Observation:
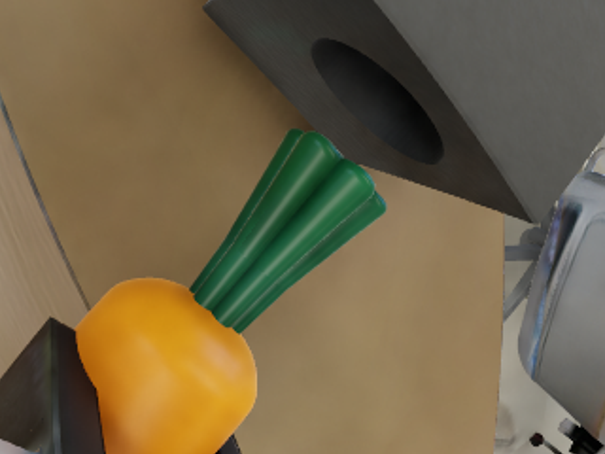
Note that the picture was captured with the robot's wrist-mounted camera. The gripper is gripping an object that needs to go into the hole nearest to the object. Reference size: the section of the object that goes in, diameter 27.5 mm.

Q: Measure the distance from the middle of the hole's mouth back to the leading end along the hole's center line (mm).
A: 12

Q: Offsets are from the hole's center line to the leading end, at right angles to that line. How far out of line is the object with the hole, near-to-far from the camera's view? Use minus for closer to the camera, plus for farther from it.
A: -4 mm

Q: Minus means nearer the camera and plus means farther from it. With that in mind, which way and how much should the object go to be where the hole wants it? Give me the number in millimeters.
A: +4 mm

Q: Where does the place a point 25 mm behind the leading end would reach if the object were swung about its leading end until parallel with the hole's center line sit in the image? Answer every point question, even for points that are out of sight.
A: (237, 277)

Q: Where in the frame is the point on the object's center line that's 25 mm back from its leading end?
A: (240, 280)

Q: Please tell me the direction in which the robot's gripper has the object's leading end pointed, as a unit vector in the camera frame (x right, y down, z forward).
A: [0.66, -0.75, 0.04]

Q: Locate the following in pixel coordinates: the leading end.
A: (343, 162)

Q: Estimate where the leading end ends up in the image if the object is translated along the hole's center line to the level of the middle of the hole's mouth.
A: (392, 110)

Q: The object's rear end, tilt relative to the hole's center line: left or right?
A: Right

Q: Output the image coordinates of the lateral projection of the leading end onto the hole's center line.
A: (328, 153)

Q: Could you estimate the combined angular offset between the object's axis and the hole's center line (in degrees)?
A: 2
